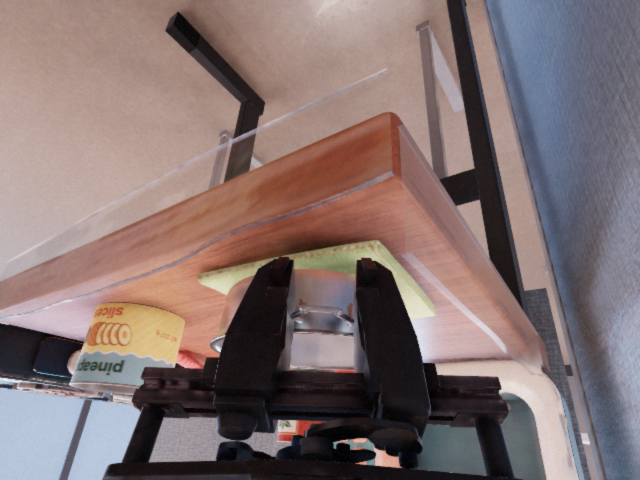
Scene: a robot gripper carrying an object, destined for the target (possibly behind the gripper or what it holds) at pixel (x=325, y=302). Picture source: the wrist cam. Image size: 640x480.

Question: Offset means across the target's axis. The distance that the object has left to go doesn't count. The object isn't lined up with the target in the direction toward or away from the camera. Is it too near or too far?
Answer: Too near

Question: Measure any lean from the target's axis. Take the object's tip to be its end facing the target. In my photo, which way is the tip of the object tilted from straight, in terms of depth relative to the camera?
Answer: Toward the camera

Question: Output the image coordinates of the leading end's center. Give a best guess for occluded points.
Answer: x=316, y=298

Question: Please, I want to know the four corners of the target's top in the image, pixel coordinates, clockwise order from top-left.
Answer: x=195, y=284, x=379, y=250, x=439, y=319, x=295, y=332

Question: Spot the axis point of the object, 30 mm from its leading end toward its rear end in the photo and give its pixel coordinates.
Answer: x=313, y=357

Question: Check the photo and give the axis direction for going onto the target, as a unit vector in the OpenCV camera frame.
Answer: [0.06, -0.88, 0.47]

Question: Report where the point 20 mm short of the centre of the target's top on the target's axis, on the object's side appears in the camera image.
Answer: x=323, y=336

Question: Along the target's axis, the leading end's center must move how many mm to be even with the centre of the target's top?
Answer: 6.6 mm

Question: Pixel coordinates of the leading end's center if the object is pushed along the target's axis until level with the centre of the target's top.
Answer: x=316, y=286
